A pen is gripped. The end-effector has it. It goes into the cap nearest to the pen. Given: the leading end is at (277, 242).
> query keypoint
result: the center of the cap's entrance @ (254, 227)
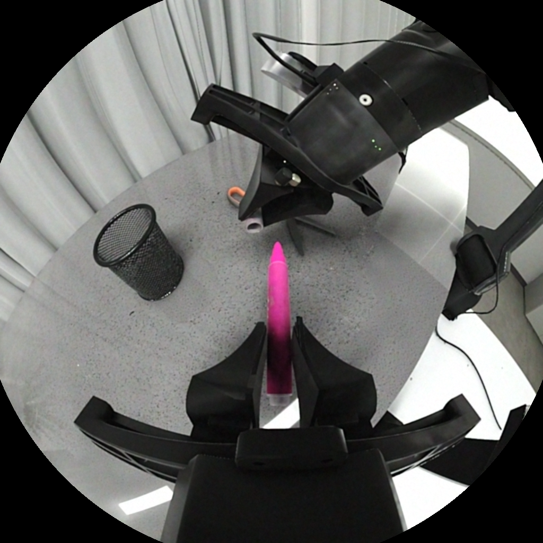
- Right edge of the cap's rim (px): (261, 226)
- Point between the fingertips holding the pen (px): (279, 331)
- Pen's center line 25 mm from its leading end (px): (278, 266)
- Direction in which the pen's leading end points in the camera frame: [0.00, -0.83, 0.56]
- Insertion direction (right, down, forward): [-0.12, -0.87, 0.47]
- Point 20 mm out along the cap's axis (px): (256, 246)
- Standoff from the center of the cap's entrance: 15.0 mm
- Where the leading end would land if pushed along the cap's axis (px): (275, 229)
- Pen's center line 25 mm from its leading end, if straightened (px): (281, 268)
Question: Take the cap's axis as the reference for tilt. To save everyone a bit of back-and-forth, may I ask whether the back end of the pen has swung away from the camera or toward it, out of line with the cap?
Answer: Toward
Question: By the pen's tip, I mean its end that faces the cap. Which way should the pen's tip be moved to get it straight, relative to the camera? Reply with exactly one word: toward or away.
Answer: toward
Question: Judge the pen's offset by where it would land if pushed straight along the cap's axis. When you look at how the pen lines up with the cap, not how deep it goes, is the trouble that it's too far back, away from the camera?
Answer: Yes
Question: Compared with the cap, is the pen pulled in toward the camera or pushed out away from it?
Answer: Pushed out
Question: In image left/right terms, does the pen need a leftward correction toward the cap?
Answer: Yes
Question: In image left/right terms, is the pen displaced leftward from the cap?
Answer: No
